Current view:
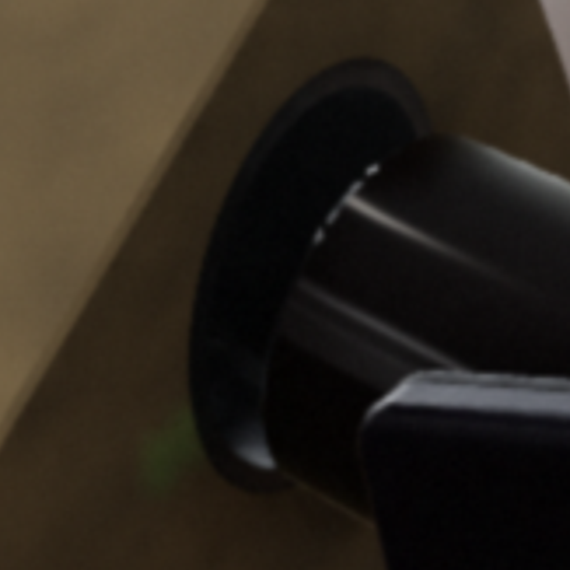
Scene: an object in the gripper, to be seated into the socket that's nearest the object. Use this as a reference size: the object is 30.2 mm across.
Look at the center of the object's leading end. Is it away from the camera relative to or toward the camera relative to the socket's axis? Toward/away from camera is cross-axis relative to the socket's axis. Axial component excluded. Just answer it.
Away

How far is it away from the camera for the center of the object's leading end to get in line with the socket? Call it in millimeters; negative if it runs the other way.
-3.2

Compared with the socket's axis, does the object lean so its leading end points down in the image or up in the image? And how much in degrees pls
Up, 8.1 degrees
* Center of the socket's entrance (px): [324, 279]
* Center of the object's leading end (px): [374, 306]
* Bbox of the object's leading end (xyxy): [253, 128, 482, 478]
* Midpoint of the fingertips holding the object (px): [517, 424]
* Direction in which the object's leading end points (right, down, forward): [-0.79, -0.40, 0.46]
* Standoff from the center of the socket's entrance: 3.3 mm
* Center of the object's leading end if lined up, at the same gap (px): [359, 290]
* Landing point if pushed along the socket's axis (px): [339, 295]
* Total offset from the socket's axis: 3.3 mm
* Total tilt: 8.2 degrees
